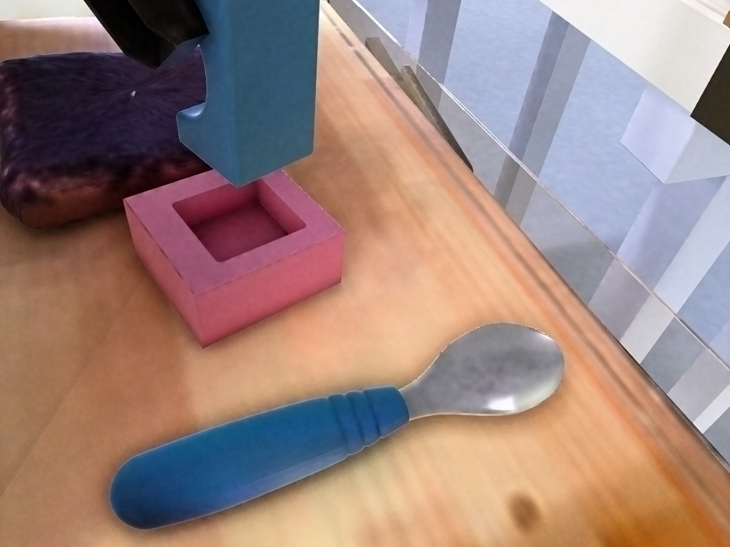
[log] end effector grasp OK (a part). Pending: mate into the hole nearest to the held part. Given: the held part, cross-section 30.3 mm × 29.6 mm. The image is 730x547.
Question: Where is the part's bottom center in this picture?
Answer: [247, 148]
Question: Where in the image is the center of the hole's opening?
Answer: [238, 215]
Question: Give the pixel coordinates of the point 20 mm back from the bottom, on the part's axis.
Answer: [244, 90]
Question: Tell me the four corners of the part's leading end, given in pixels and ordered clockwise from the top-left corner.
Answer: [178, 142], [255, 112], [315, 155], [237, 191]
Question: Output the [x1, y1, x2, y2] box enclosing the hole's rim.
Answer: [169, 174, 308, 263]
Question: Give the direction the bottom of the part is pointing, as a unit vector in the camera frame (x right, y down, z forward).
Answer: [-0.10, 0.69, 0.72]
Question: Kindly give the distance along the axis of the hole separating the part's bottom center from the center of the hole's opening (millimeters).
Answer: 24.3
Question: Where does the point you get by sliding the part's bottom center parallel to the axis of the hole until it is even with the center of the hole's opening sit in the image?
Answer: [250, 209]
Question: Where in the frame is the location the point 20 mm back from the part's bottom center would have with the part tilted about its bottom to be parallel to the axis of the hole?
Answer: [243, 89]
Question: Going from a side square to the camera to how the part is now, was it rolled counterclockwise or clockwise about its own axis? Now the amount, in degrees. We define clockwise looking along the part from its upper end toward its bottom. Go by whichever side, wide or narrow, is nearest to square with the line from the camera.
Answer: 35 deg counterclockwise
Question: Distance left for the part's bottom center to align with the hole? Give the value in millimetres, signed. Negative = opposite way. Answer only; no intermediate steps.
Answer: +4.0
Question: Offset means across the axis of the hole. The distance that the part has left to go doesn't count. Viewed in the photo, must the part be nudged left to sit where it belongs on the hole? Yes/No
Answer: Yes
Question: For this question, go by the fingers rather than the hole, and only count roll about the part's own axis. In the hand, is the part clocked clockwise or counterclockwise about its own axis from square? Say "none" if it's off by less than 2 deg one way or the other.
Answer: none
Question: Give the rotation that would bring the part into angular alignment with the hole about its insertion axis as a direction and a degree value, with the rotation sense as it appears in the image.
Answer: clockwise 7 deg
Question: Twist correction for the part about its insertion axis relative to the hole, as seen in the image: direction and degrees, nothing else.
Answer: clockwise 7°
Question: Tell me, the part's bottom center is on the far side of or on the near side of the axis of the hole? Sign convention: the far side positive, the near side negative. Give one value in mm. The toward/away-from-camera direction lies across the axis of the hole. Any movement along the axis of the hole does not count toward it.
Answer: +2.6
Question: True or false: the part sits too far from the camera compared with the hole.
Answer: True
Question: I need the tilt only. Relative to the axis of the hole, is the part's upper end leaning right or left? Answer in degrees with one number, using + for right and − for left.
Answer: 0
